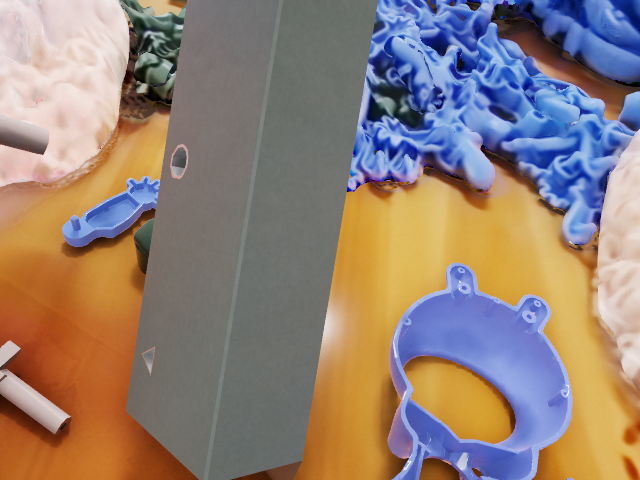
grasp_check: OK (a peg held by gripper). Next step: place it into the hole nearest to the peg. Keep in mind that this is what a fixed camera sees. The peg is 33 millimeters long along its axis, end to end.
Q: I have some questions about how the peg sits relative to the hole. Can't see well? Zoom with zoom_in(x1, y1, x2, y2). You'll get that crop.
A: zoom_in(0, 60, 250, 310)
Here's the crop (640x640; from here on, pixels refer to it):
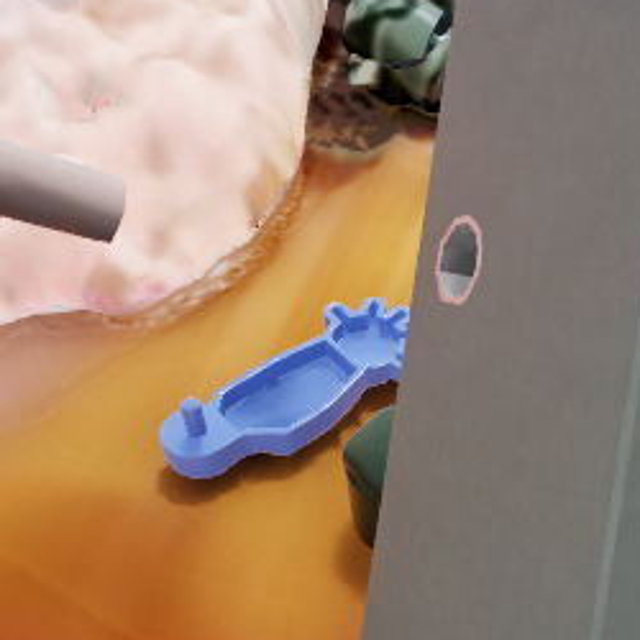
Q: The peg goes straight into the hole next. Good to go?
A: No. Swing the peg's tail end 5.4° down in the image and 3.2° away from the camera, pivoting on its leading end. Shift the peg 2.1 mm up in the image and 1.7 mm toward the camera. Then slide it straight in.
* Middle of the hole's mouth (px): (458, 260)
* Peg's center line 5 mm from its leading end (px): (50, 194)
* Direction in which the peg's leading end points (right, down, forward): [0.66, 0.17, 0.73]
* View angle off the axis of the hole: 62.9°
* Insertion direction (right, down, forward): [0.72, 0.09, 0.68]
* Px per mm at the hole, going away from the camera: 4.6
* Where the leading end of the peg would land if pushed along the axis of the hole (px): (447, 279)
